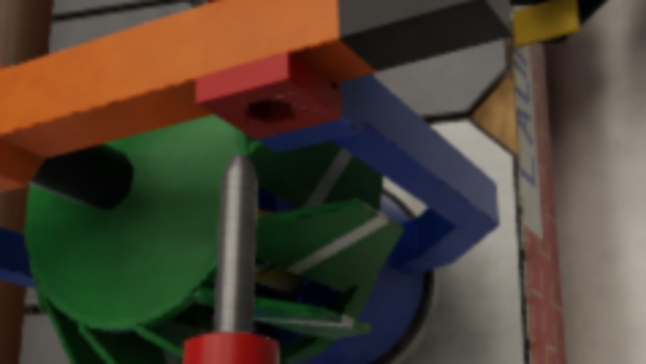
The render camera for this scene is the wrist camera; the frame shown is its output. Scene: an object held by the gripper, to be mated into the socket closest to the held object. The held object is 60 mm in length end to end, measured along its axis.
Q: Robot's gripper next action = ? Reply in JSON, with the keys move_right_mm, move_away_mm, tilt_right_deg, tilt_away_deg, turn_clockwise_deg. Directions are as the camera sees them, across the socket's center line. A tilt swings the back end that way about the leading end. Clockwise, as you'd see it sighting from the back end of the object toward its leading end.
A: {"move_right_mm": 4.9, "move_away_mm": 0.8, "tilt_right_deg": 2, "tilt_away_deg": 6, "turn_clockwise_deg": 0}
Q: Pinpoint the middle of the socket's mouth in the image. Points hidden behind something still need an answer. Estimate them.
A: (269, 111)
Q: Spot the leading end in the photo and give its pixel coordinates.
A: (240, 158)
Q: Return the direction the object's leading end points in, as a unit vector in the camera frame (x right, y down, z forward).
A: [0.00, -0.91, 0.41]
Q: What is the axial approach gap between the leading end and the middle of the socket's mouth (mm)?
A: 9 mm
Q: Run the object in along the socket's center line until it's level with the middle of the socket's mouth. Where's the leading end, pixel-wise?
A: (240, 109)
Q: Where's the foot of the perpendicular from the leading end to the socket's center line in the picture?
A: (270, 160)
